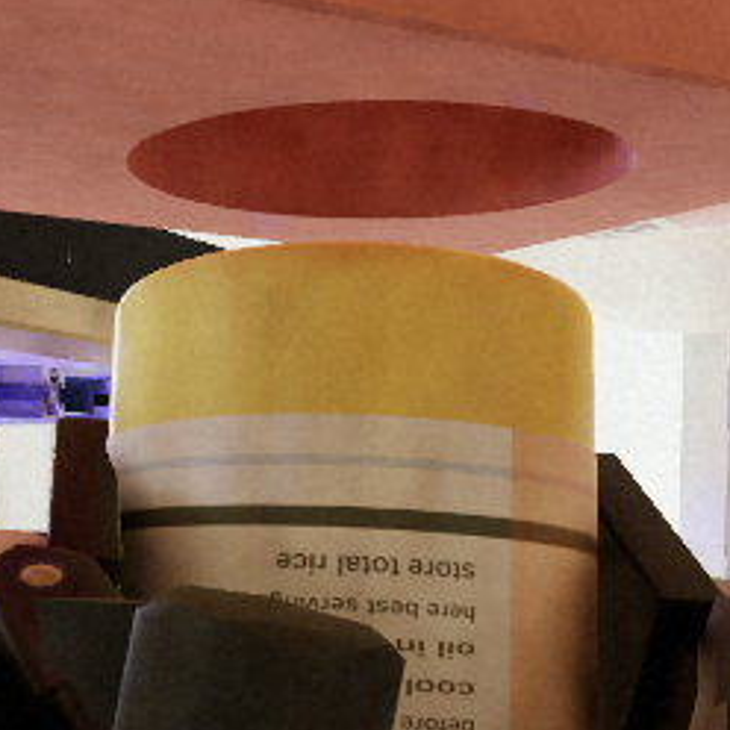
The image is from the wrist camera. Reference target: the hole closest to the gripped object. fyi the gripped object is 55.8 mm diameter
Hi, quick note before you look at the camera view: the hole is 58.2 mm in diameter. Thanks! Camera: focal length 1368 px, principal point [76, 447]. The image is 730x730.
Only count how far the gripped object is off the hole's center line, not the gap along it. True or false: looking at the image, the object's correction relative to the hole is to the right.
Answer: True
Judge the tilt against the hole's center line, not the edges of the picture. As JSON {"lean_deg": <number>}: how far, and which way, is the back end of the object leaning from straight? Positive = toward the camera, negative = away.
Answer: {"lean_deg": 7}
